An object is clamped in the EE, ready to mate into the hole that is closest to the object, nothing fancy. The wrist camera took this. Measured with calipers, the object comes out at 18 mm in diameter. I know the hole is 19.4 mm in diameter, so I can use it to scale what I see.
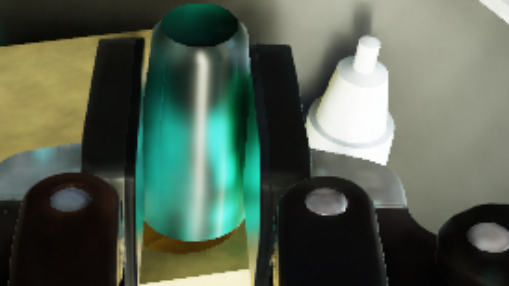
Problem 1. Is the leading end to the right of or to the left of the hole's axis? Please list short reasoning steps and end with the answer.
Leading end at [194, 199], hole at [183, 208]
Gap along the axis ≈ 1.9 mm
Pushed straight in, it lands at [194, 208]
Its miss has a component of 11.1 px to the right
Scale that way ≈ 6.28 px/mm
Offset = 11.1 / 6.28 = 1.8 mm
Answer: Right

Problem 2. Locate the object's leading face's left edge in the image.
[137, 201]

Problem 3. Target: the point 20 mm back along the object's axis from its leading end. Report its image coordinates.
[194, 100]

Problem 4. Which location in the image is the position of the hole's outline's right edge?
[244, 205]

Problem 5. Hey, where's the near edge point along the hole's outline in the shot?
[185, 254]

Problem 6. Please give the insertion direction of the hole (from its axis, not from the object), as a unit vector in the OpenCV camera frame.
[0.02, 0.87, 0.50]

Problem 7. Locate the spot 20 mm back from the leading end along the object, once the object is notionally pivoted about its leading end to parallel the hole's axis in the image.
[189, 100]

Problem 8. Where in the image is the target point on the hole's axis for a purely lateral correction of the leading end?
[182, 200]

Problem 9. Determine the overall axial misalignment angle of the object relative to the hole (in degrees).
2°
